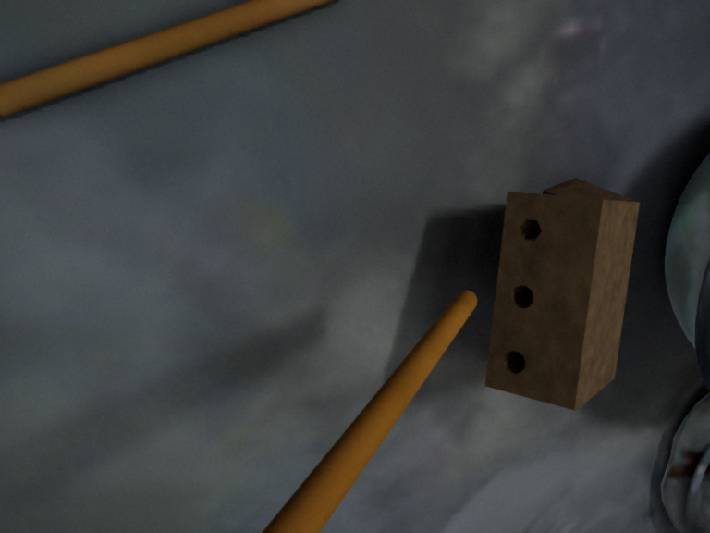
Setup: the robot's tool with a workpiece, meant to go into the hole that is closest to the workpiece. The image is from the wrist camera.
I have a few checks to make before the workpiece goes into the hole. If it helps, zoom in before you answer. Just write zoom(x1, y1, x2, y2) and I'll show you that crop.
zoom(400, 220, 550, 370)
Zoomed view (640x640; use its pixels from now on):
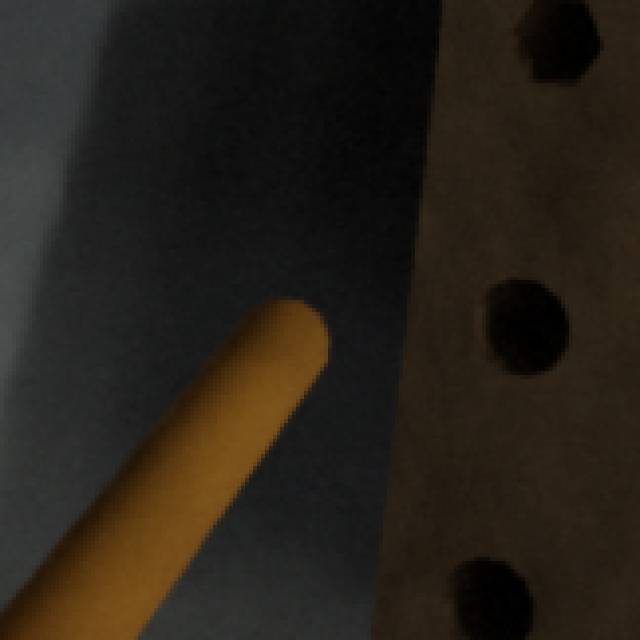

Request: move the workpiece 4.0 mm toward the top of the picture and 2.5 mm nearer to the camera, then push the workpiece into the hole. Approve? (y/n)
No. That move goes the wrong way. Swing the workpiece's back end 16 deg toward the top of the picture and 5 deg further from the camera, pivoting on its leading end. Shift the workpiece 4.0 mm toward the bottom of the picture and 2.5 mm nearer to the camera. Then guide it straight in.
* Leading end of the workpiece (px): (290, 333)
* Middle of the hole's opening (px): (521, 328)
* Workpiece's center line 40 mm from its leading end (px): (105, 579)
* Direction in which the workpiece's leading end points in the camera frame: [0.42, -0.31, 0.85]
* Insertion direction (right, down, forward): [0.58, -0.06, 0.81]
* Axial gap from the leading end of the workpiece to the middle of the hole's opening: 34.8 mm
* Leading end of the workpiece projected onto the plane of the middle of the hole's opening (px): (477, 288)
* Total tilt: 17 deg
